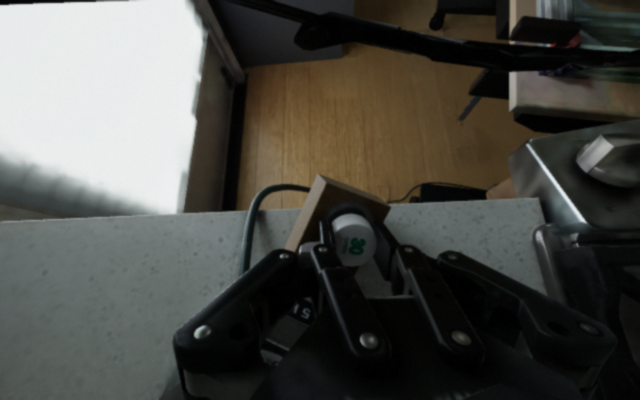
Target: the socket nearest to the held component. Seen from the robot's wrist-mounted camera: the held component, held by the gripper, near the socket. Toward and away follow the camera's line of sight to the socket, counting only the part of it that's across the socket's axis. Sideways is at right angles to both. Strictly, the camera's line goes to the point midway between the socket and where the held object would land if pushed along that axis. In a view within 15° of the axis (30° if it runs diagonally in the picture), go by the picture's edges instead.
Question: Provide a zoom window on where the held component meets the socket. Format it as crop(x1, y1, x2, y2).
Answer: crop(310, 180, 410, 280)
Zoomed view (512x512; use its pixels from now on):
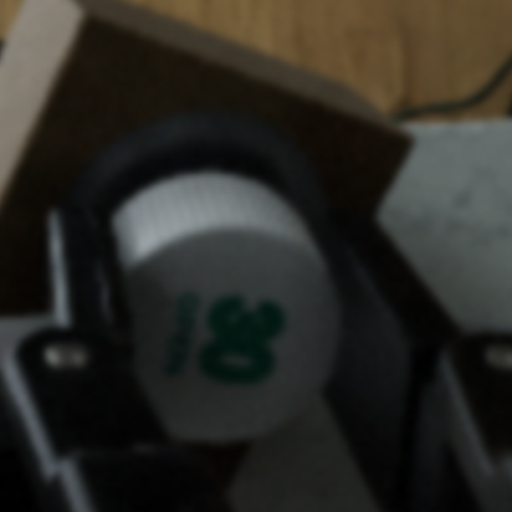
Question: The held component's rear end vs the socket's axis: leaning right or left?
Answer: left
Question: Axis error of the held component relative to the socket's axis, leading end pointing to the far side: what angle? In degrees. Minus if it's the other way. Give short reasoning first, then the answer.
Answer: Leading end at (202, 279)
10 mm back along its center line: (214, 315)
If it were straight, that would be at (231, 318)
The difference has a component of 11.2 px to the near side
At about 6.49 px/mm, that's 11.2 / 6.49 = 1.7 mm
Its rear end leans asin(1.7 / 10) = 10° that way, so its leading end points to the far side
Final answer: +10
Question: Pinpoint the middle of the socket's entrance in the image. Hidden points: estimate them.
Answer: (188, 250)
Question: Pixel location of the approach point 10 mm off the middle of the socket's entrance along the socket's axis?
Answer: (216, 286)
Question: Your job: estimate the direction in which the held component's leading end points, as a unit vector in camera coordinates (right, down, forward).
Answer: [-0.04, -0.32, 0.95]
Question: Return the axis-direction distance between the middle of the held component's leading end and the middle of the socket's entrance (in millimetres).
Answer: 4.6 mm
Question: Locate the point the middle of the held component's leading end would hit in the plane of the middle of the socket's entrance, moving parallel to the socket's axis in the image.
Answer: (189, 262)
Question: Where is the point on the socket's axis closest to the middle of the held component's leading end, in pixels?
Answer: (200, 266)
